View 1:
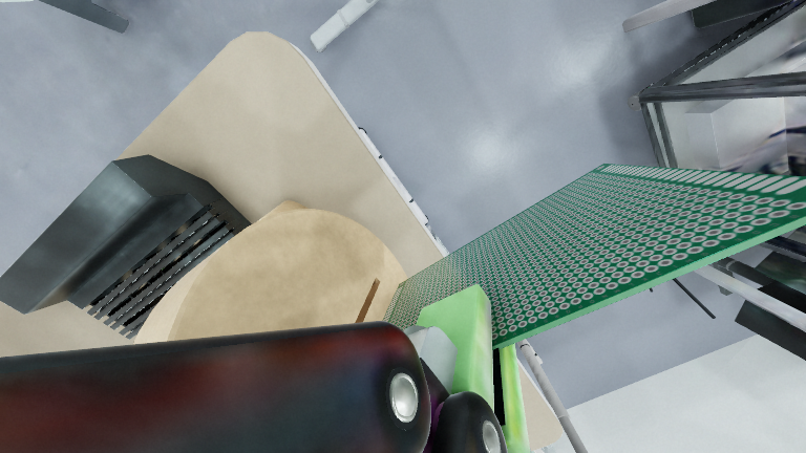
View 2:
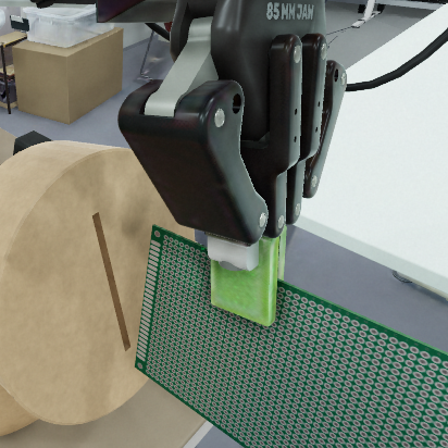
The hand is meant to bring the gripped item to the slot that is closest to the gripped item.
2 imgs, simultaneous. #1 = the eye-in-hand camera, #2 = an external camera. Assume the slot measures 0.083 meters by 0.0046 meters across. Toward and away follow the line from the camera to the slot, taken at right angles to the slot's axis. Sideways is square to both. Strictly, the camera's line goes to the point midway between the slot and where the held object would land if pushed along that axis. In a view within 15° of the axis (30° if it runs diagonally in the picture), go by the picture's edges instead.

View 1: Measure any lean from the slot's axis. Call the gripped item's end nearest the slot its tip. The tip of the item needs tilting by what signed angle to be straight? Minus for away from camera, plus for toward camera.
-5°
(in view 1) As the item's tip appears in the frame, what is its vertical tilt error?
Tip tilted down
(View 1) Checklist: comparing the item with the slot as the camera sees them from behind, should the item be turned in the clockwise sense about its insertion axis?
No
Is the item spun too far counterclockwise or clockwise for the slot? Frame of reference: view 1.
Clockwise
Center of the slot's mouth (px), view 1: [351, 338]
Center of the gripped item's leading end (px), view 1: [380, 327]
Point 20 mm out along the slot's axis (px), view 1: [381, 330]
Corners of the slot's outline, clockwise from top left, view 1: [376, 276], [380, 281], [310, 443], [301, 437]
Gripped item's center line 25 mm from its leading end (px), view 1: [424, 304]
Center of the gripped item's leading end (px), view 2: [143, 299]
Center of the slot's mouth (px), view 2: [112, 284]
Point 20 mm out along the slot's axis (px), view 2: [142, 299]
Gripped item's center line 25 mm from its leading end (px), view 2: [191, 327]
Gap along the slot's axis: 20 mm
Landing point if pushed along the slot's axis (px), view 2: [114, 284]
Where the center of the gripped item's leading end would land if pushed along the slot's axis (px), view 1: [351, 335]
